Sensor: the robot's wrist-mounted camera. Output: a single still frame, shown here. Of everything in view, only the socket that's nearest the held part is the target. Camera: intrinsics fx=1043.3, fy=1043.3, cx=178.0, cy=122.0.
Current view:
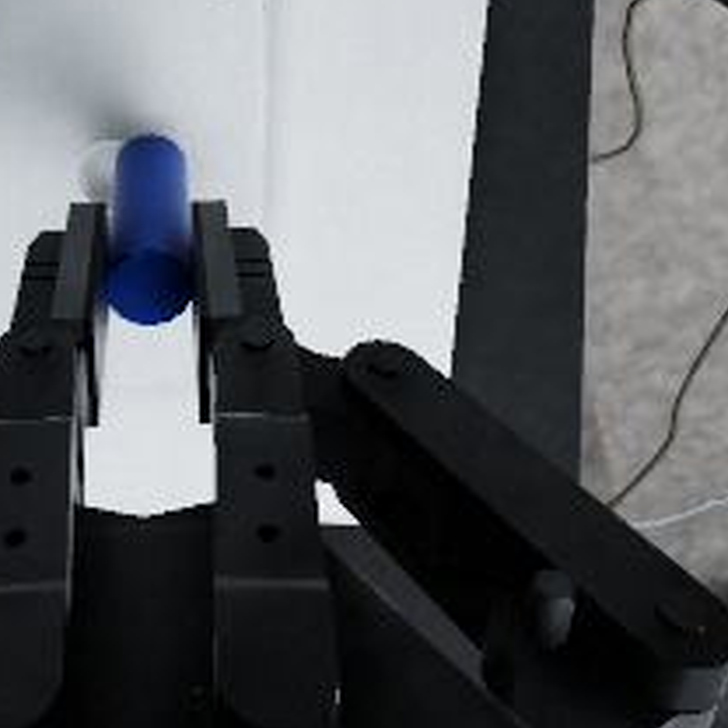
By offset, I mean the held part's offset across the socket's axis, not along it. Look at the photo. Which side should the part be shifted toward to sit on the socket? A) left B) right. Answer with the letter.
A

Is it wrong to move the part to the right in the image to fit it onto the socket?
Yes

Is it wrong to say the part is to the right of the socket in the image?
No

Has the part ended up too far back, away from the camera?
No

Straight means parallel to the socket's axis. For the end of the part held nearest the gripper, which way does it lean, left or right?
right

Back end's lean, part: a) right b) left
a

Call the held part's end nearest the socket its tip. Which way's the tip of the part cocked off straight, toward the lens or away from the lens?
Toward

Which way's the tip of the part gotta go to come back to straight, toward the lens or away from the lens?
Away

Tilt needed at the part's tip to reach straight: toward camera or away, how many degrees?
Away, 2°
